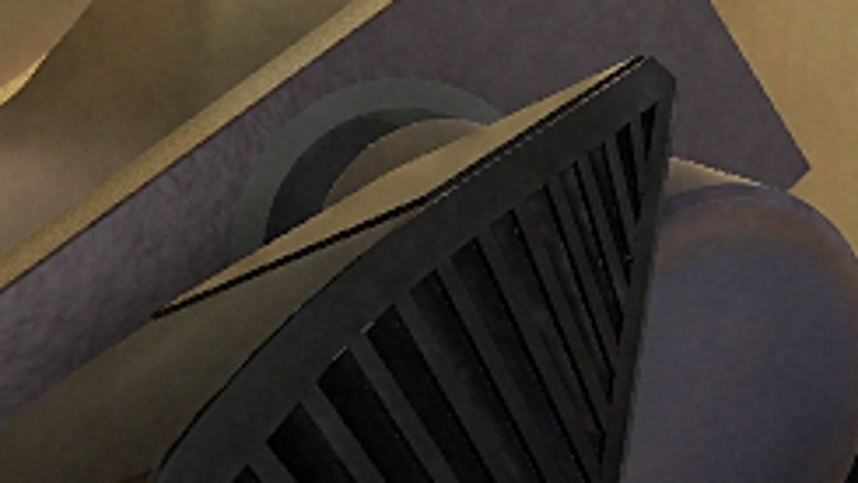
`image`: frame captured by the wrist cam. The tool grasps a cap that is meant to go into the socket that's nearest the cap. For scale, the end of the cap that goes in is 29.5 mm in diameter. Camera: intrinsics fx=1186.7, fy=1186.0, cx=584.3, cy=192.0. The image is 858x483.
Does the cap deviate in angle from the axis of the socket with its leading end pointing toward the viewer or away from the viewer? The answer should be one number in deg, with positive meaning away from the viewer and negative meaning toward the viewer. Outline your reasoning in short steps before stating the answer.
Leading end at (437, 248)
30 mm back along its center line: (597, 351)
If it were straight, that would be at (576, 270)
The difference has a component of 38.5 px away from the viewer
At about 11.15 px/mm, that's 38.5 / 11.15 = 3.5 mm
Its back end leans asin(3.5 / 30) = 7° that way, so its leading end points toward the viewer
=> -7
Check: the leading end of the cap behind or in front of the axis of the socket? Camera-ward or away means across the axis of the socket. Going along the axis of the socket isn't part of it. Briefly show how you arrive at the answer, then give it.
Leading end at (437, 248), socket at (410, 253)
Gap along the axis ≈ 14.4 mm
Pushed straight in, it lands at (390, 241)
Its miss has a component of 21.0 px toward the viewer
Scale that way ≈ 8.56 px/mm
Offset = 21.0 / 8.56 = 2.5 mm
=> in front
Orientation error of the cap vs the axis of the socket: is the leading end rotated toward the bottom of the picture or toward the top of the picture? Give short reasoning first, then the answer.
Leading end at (437, 248)
30 mm back along its center line: (597, 351)
If it were straight, that would be at (576, 270)
The difference has a component of 77.0 px toward the bottom of the picture
At about 12.77 px/mm, that's 77.0 / 12.77 = 6.0 mm
Its back end leans asin(6.0 / 30) = 12° that way, so its leading end points toward the top of the picture
=> up
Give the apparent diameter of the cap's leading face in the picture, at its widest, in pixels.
265 px
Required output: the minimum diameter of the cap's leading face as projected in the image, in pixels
231 px
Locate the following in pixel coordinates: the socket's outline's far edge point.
(539, 275)
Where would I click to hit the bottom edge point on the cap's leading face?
(402, 374)
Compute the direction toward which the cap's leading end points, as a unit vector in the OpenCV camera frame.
[-0.52, -0.23, 0.82]
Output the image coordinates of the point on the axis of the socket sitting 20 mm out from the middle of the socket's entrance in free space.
(480, 266)
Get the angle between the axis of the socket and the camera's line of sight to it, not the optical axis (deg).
20°
